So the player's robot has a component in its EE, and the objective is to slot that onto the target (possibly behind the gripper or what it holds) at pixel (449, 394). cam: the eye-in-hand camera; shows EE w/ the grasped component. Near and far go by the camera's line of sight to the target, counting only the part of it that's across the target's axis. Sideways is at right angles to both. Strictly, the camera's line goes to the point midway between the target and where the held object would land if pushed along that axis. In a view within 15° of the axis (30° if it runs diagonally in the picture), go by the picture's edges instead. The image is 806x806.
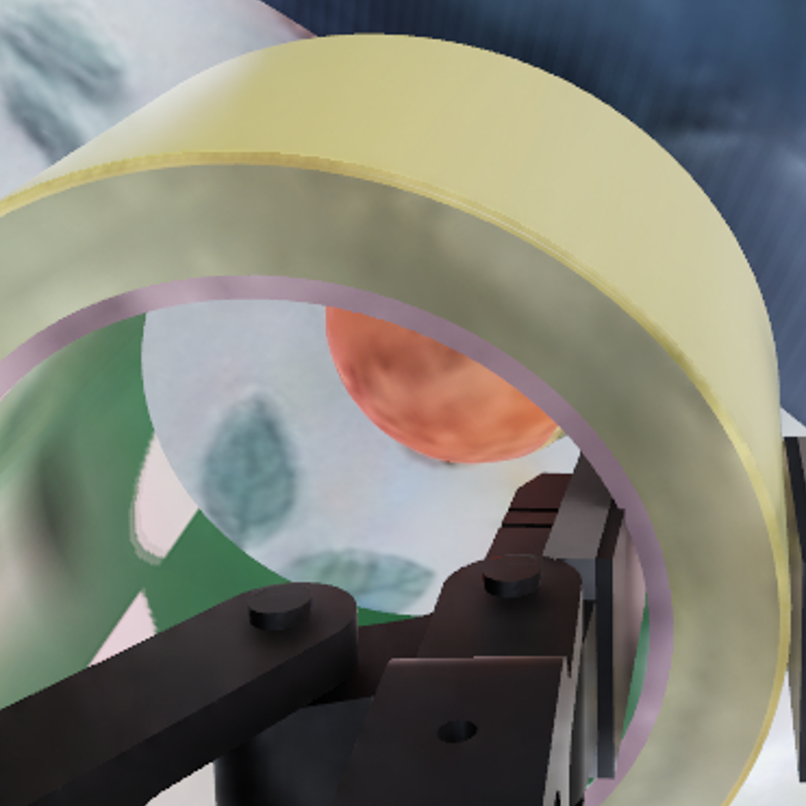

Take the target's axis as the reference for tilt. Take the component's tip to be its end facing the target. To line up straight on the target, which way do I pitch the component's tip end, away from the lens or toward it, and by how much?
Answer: Toward the lens, 5°
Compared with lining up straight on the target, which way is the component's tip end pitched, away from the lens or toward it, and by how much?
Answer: Away from the lens, 5°
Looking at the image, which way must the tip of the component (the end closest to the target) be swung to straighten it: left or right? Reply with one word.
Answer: left
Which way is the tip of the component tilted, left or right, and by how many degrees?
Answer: Right, 2 degrees
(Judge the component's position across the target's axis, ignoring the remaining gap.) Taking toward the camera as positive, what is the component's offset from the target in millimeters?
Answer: 1.9 mm
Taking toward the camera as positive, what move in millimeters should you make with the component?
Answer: -1.9 mm
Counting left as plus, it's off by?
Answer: 5.3 mm
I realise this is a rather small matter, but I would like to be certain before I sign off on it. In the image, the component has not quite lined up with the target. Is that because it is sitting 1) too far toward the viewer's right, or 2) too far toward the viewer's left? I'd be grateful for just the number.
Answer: 2
